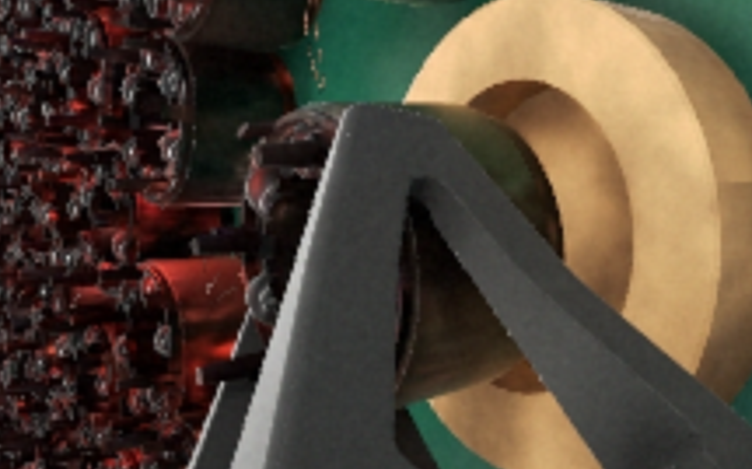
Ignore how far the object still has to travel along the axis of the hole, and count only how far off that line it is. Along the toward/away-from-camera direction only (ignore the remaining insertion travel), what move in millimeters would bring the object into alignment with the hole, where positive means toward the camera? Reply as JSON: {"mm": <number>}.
{"mm": 7.5}
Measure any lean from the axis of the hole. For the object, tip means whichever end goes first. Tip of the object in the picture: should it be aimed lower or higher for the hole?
lower
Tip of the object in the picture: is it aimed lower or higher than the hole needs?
higher
